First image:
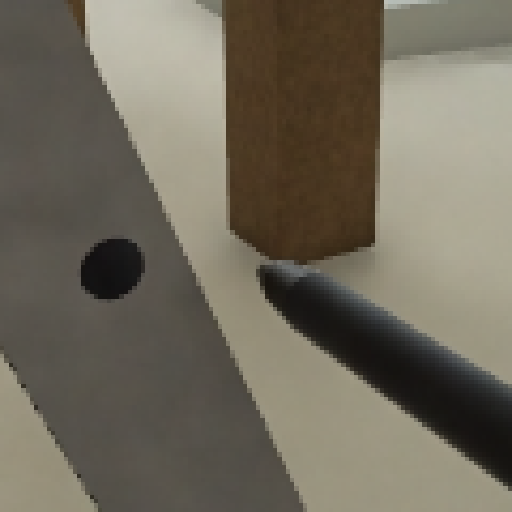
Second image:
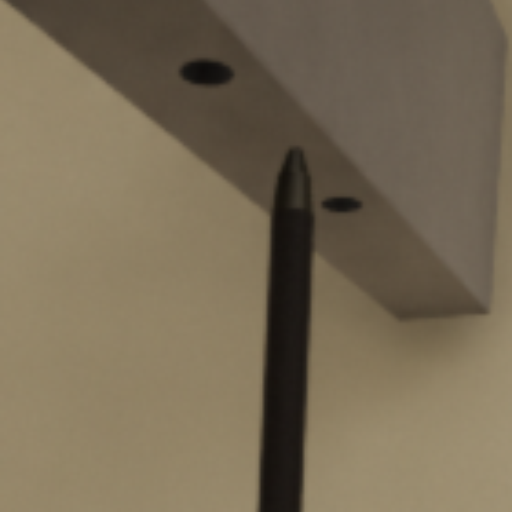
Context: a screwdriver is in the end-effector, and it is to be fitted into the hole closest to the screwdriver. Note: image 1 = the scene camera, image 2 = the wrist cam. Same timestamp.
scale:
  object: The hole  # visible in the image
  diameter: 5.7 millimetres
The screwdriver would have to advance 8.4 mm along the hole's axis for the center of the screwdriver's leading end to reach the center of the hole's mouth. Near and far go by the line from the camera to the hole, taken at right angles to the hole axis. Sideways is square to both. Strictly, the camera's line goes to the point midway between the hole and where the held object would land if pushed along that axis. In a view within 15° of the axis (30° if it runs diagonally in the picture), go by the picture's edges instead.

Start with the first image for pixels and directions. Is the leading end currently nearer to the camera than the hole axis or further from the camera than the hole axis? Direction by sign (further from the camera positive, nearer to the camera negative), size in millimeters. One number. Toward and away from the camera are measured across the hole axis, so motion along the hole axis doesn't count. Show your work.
The first image: leading end at (264, 270), hole at (112, 269)
The second image: leading end at (295, 150), hole at (206, 73)
Let g be the gap along the axis, d the offset away from the first image's camera, and s the offset downward in the first image
s ≈ -8.6 mm
In the first image it looks 7.7 mm out along the axis: 0.52 g + 0.85 d + 0.09 s = 7.7
In the second image it looks 6.5 mm out along the axis: 0.91 g + 0.3 d + 0.3 s = 6.5
Solving: g = 8.4 mm, d = 4.8 mm
Answer: 4.8
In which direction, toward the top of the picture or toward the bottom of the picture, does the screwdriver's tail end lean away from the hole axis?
up
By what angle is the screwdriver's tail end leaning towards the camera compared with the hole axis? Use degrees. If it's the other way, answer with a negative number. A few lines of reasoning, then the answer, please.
Leading end at (264, 270)
20 mm back along its center line: (425, 380)
If it were straight, that would be at (422, 404)
The difference has a component of 14.3 px nearer to the camera
At about 11.91 px/mm, that's 14.3 / 11.91 = 1.2 mm
Its tail end leans asin(1.2 / 20) = 3° that way, so its leading end points further from the camera
Answer: 3
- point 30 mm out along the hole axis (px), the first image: (292, 484)
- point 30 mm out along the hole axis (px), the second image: (194, 363)
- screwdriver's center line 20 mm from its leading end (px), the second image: (286, 343)
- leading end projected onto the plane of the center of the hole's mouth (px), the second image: (299, 66)
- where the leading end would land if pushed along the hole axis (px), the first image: (218, 231)
